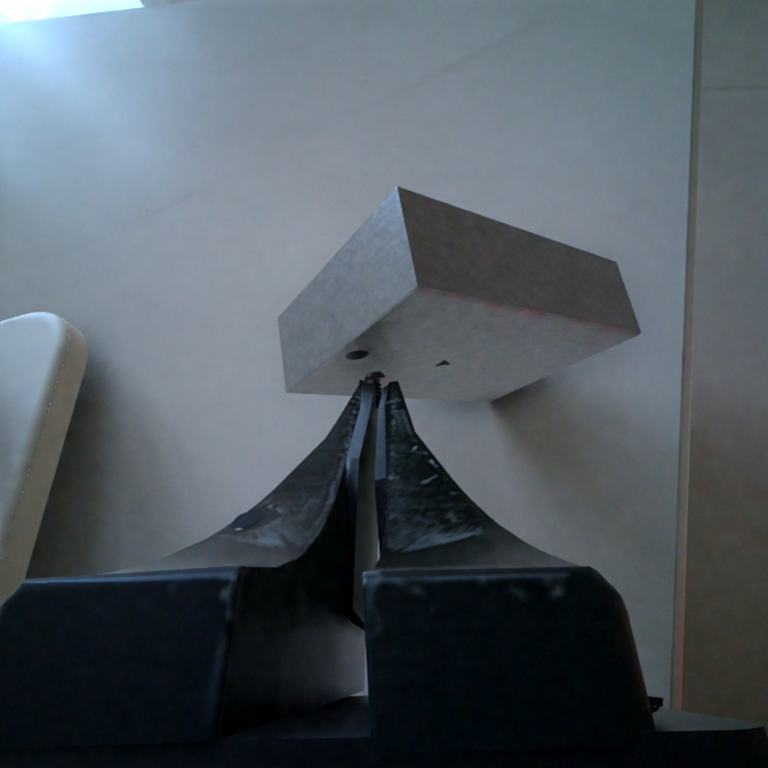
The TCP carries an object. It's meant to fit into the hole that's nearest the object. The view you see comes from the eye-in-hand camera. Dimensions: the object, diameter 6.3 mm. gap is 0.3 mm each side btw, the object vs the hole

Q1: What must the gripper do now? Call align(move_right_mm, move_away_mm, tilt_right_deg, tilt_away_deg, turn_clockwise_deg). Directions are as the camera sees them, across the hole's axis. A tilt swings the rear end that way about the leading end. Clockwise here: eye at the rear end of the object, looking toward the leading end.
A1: align(-4.0, -7.7, -1, -12, 0)
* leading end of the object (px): [373, 372]
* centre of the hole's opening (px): [357, 355]
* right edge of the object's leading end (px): [384, 370]
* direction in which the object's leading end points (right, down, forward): [-0.18, -0.98, 0.10]
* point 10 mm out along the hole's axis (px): [362, 387]
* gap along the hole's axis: 3.4 mm
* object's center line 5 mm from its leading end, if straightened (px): [376, 388]
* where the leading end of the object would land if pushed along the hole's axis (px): [372, 362]
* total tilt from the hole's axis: 12°
